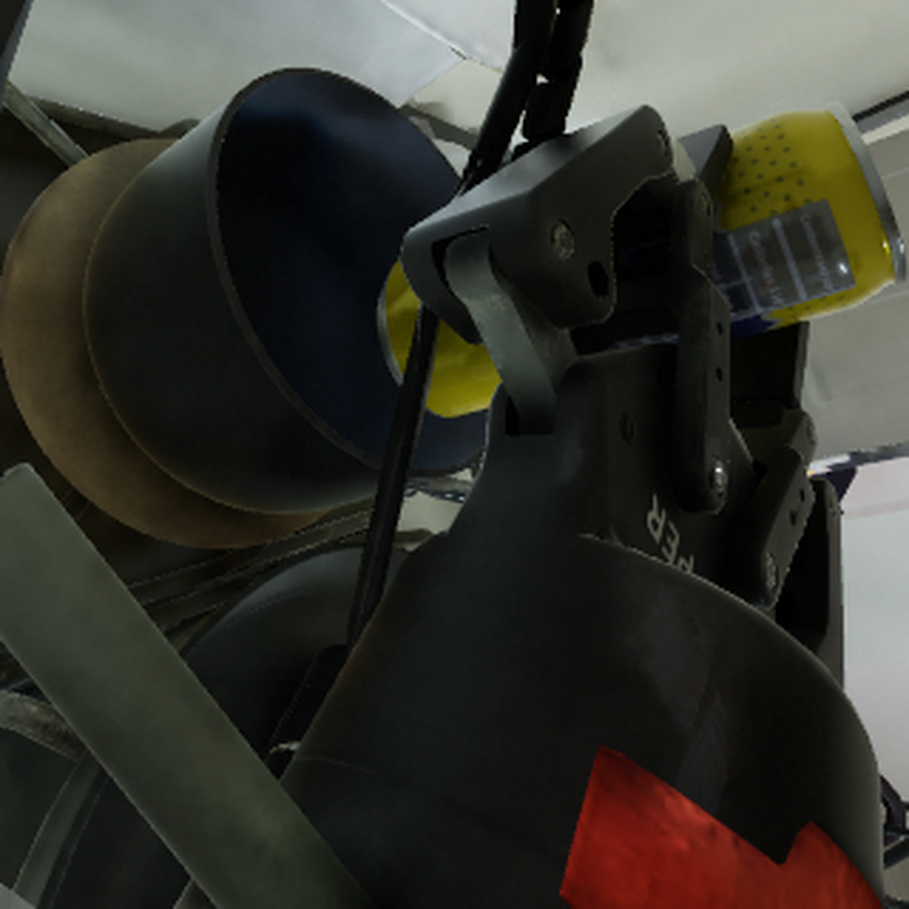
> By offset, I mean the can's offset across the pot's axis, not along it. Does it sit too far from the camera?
No.
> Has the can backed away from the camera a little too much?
No
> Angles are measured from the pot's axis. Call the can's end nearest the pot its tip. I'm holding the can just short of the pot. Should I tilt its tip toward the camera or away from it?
Away from the camera.
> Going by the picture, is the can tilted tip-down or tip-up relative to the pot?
tip-up
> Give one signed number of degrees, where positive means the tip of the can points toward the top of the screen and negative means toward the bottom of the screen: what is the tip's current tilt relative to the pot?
5
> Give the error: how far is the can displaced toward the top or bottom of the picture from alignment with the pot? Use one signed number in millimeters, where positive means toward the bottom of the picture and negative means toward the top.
+29.7 mm
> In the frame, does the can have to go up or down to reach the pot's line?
It has to go up in the frame.
